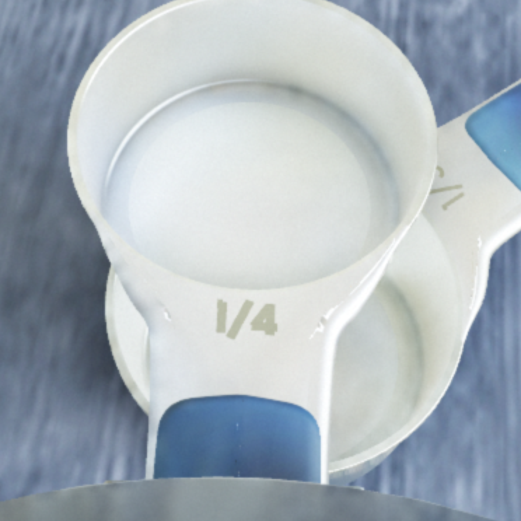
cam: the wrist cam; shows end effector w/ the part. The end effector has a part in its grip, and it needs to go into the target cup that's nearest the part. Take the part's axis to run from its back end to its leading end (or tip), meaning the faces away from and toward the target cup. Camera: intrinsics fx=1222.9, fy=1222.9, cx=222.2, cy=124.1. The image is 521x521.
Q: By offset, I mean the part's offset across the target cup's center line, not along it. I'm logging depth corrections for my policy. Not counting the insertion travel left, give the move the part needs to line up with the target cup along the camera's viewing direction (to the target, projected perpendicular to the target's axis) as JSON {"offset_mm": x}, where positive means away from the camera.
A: {"offset_mm": -12.7}

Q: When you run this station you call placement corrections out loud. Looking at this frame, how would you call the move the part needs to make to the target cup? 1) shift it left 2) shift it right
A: 2

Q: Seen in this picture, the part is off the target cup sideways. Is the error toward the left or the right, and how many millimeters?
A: Toward the left, 7.1 mm
